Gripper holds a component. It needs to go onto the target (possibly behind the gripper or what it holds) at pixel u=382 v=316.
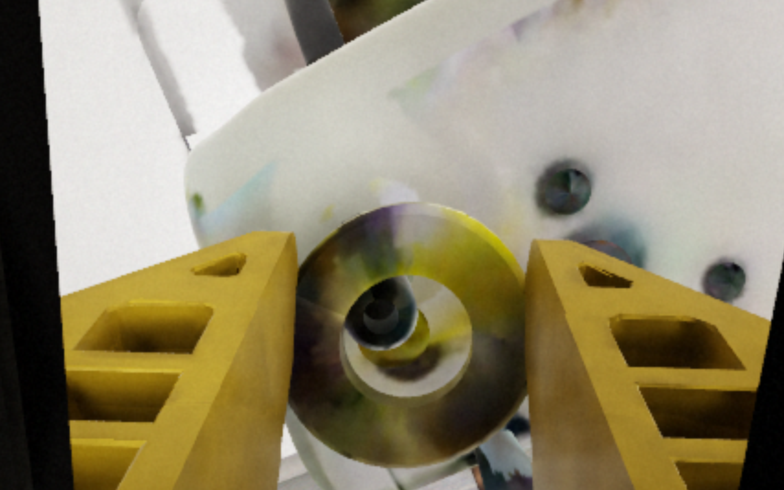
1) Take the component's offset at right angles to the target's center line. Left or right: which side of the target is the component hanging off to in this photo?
right
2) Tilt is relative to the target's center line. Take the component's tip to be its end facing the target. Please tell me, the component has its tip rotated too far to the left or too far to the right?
Too far to the right.
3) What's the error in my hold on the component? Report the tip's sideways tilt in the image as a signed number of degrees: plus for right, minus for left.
5°
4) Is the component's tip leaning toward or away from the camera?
It's leaning away from the camera.
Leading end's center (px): (405, 331)
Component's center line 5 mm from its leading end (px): (404, 340)
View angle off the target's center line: 21°
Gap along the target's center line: 7.6 mm
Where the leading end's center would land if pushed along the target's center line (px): (399, 312)
